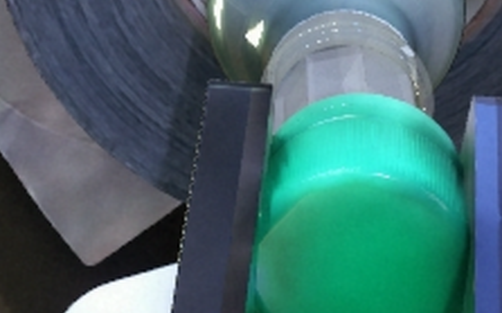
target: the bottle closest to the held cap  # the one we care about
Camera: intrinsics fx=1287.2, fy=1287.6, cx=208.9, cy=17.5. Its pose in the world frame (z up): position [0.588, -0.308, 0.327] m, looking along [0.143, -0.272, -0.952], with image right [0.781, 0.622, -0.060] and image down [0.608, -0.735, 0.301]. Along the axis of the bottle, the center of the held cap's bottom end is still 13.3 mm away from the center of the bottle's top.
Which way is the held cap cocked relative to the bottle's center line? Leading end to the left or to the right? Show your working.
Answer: Leading end at (360, 186)
20 mm back along its center line: (359, 273)
If it were straight, that would be at (370, 265)
The difference has a component of 11.7 px to the left
At about 9.29 px/mm, that's 11.7 / 9.29 = 1.3 mm
Its tail end leans asin(1.3 / 20) = 4° that way, so its leading end points to the right
=> right

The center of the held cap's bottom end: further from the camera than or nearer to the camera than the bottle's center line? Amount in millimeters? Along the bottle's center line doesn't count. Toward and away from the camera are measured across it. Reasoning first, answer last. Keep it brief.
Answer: Leading end at (360, 186), bottle at (351, 158)
Gap along the axis ≈ 13.3 mm
Pushed straight on, it lands at (355, 143)
Its miss has a component of 14.2 px nearer to the camera
Scale that way ≈ 6.94 px/mm
Offset = 14.2 / 6.94 = 2.0 mm
=> nearer, 2.0 mm

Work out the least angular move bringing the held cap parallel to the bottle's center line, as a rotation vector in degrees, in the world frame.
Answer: [-4, 1, 0]

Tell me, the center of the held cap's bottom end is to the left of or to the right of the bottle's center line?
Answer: right

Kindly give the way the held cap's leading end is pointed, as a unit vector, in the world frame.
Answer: [0.01, 0.08, -1.00]

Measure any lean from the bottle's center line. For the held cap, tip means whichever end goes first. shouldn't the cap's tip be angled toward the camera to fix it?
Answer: no

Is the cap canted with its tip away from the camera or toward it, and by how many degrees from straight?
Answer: Tip toward the camera, 3°

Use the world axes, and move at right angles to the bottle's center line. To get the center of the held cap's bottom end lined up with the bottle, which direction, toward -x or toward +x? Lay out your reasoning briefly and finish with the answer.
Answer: Move to the right ≈ -0.8 mm, along [0.69, 0.73, 0.00]
Move further from the camera ≈ 2.0 mm, along [0.73, -0.69, 0.00]
x: -0.8 × 0.69 + 2.0 × 0.73 = 0.9 mm
=> +x

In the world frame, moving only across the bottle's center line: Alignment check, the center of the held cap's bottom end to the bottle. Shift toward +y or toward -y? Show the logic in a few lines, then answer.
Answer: Move to the right ≈ -0.8 mm, along [0.69, 0.73, 0.00]
Move further from the camera ≈ 2.0 mm, along [0.73, -0.69, 0.00]
y: -0.8 × 0.73 + 2.0 × -0.69 = -2.0 mm
=> -y

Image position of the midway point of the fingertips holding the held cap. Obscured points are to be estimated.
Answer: (366, 134)

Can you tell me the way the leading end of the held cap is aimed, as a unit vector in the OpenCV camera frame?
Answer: [0.12, -0.35, 0.93]

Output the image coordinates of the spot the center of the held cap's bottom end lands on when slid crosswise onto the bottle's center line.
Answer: (356, 202)
